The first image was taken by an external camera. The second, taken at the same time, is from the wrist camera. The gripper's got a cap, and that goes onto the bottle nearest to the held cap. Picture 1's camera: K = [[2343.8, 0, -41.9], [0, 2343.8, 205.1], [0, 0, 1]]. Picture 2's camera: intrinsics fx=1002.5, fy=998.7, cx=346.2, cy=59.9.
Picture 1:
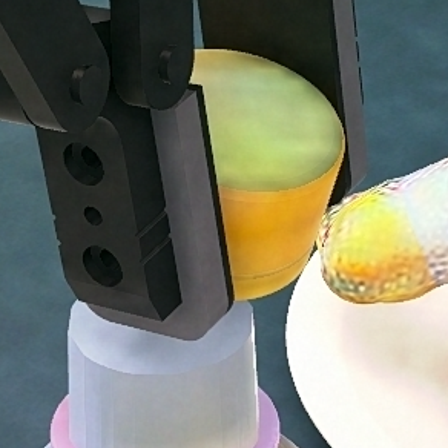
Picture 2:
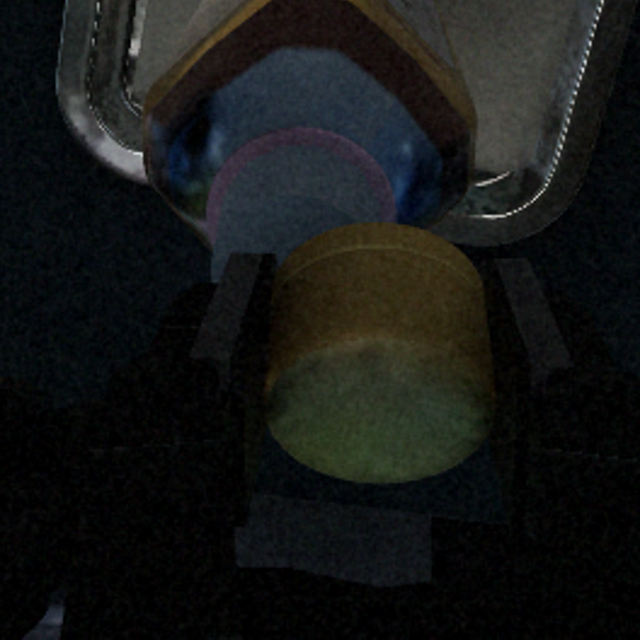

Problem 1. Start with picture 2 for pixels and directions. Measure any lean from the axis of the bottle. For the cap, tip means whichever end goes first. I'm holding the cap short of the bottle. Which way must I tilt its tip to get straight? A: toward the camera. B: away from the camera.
B
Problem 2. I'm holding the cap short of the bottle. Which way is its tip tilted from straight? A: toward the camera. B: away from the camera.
A
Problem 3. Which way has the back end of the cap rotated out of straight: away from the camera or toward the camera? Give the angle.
Away from the camera, 17°
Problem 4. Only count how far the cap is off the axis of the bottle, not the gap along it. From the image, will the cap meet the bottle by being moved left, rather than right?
Yes
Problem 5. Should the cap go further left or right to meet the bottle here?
left
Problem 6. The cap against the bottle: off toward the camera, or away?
toward the camera
